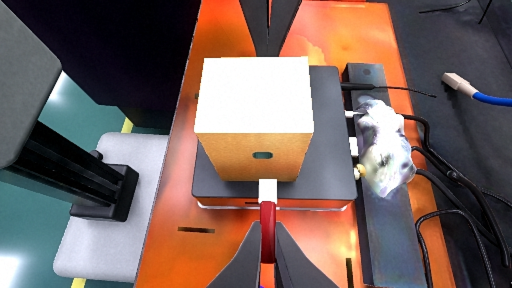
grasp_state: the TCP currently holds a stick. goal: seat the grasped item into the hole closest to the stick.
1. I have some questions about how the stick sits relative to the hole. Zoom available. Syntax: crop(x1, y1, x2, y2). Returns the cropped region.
crop(190, 110, 330, 250)
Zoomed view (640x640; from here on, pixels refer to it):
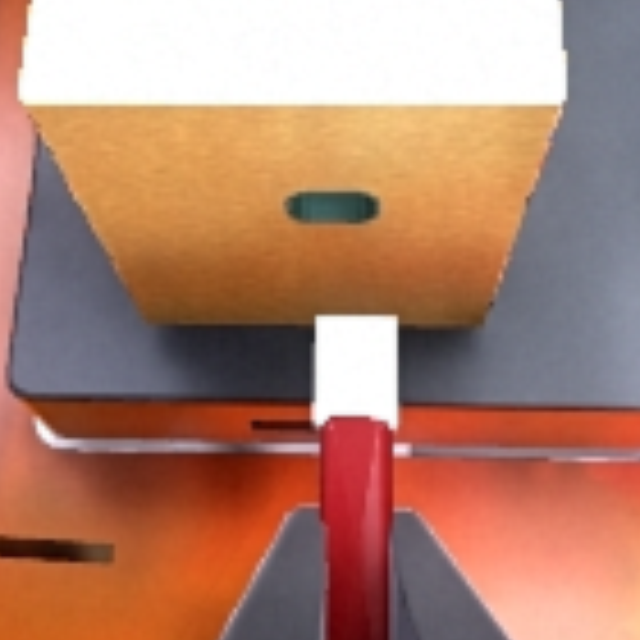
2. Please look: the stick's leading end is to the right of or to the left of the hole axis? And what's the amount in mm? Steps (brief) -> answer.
Leading end at (355,321), hole at (332,207)
Gap along the axis ≈ 12.1 mm
Pushed straight in, it lands at (356,208)
Its miss has a component of 23.3 px right
Scale that way ≈ 9.69 px/mm
Offset = 23.3 / 9.69 = 2.4 mm
Answer: right, 2.4 mm
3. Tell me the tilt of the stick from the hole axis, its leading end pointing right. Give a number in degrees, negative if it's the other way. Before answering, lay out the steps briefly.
Leading end at (355,321)
20 mm back along its center line: (355,534)
If it were straight, that would be at (355,533)
The difference has a component of 0.1 px right
At about 10.9 px/mm, that's 0.1 / 10.9 = 0.0 mm
Its rear end leans asin(0.0 / 20) = 0° that way
Answer: 0
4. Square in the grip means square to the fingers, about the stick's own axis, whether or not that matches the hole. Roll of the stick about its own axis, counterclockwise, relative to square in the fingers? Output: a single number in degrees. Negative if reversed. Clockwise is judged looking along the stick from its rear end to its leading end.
1
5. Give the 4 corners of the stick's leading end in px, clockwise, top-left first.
(315,316), (397,317), (395,326), (315,325)
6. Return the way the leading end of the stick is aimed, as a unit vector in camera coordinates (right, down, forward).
[0.02, -0.93, 0.37]
